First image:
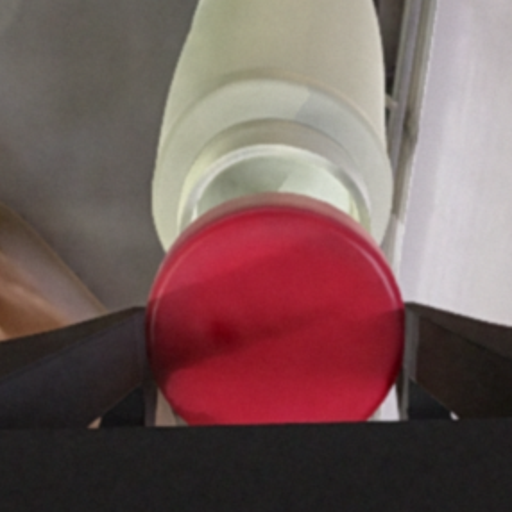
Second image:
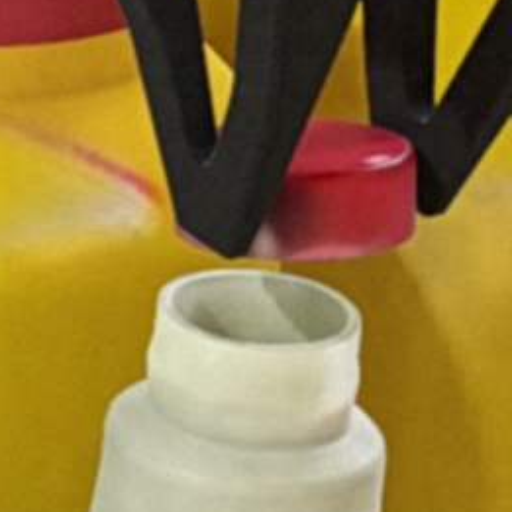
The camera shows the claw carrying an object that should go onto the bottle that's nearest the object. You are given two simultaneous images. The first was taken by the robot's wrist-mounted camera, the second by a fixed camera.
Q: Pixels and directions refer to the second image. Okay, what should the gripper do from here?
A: Swing the object's tail end 6° right and 6° to the near side, pivoting on its leading end. Shift the object 4.1 mm left and 5.0 mm to the far side. Then slide it straight on.
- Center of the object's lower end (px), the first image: [276, 313]
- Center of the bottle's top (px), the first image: [275, 240]
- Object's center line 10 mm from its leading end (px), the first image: [276, 332]
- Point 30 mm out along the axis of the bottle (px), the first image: [278, 310]
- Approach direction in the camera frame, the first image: [-0.08, -0.43, 0.90]
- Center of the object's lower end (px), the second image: [294, 228]
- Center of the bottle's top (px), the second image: [259, 307]
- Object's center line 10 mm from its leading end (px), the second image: [295, 167]
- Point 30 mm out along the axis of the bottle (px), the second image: [279, 134]
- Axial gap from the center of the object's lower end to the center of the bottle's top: 16.3 mm
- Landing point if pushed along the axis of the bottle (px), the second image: [283, 322]
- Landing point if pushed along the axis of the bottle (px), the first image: [275, 275]

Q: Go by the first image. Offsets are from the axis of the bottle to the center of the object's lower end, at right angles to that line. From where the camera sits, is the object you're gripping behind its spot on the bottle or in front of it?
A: Behind
